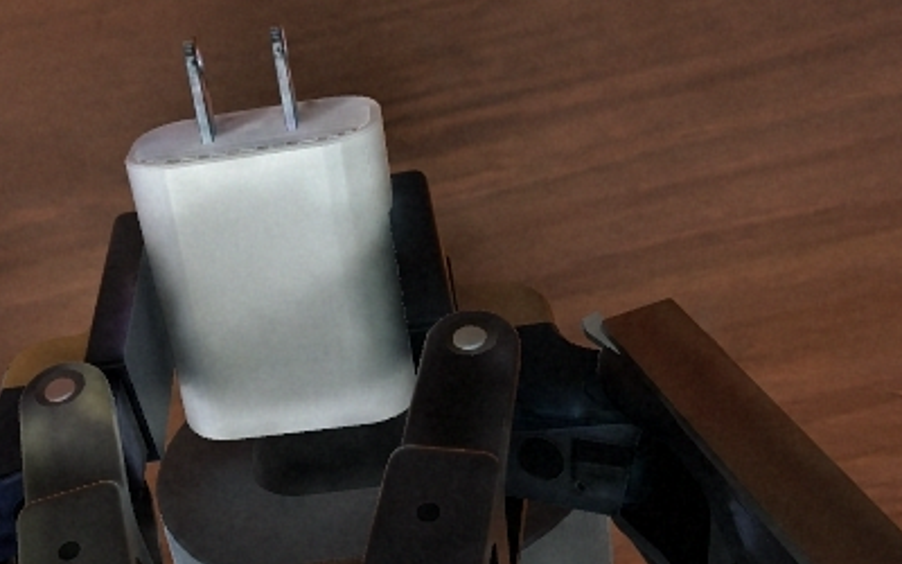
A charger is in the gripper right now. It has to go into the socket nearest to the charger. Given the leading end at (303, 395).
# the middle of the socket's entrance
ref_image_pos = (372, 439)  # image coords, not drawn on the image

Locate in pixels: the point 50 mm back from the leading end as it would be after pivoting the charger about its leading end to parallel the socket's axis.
(243, 113)

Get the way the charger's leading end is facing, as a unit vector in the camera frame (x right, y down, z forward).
[0.18, 0.90, 0.40]

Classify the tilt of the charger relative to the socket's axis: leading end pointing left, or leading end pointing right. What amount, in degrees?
left, 1°

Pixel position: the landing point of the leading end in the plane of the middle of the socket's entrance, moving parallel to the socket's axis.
(315, 452)

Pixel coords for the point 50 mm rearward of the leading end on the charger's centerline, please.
(248, 109)

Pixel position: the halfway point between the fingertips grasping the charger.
(281, 236)

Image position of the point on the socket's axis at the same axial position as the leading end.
(361, 382)
